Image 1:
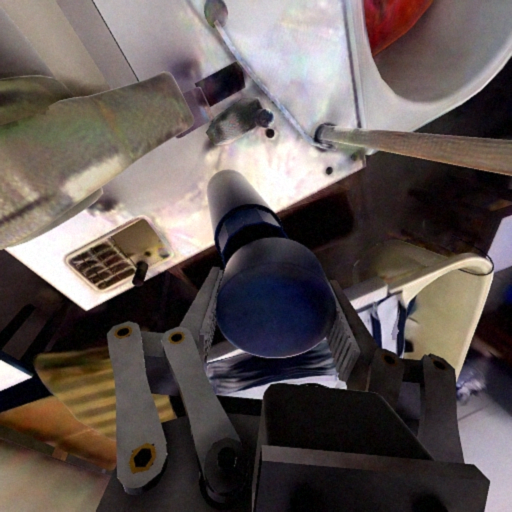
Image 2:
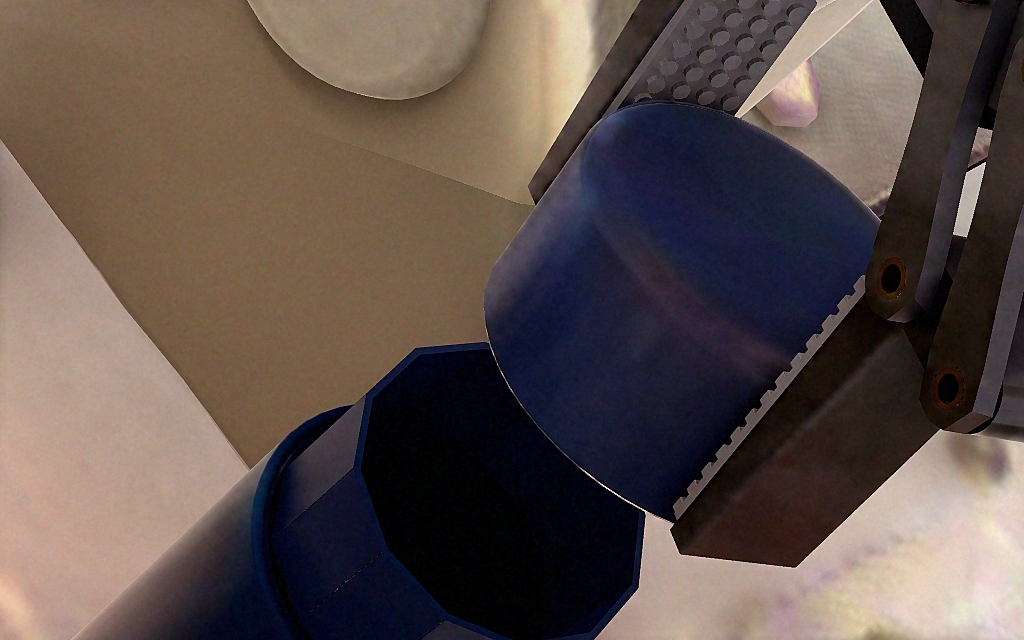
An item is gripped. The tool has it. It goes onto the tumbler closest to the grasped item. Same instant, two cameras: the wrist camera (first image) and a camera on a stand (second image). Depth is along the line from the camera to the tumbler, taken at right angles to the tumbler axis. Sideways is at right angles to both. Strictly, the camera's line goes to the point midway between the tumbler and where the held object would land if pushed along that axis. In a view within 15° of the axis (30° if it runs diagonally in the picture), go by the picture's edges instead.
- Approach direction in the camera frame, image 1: [-0.23, -0.51, 0.83]
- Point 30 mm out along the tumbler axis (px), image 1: (267, 275)

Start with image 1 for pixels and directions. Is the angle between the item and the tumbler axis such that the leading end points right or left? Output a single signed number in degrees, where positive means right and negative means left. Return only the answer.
12
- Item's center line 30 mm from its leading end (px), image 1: (274, 313)
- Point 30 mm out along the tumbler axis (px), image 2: (597, 416)

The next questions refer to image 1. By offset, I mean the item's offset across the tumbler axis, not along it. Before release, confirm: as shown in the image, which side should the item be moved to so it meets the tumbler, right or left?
Left
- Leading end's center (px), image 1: (273, 282)
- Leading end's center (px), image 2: (658, 383)

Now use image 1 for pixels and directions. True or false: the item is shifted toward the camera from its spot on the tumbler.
True

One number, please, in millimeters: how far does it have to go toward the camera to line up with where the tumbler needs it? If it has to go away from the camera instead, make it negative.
-3.1 mm
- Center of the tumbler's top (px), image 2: (504, 492)
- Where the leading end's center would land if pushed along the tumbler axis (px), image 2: (521, 493)
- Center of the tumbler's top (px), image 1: (257, 254)

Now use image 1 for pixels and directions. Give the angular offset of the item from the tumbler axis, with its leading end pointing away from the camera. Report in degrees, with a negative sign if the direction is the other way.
9
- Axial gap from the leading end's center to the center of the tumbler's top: 43.1 mm
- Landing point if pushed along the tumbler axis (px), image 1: (257, 251)
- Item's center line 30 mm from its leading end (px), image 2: (757, 258)
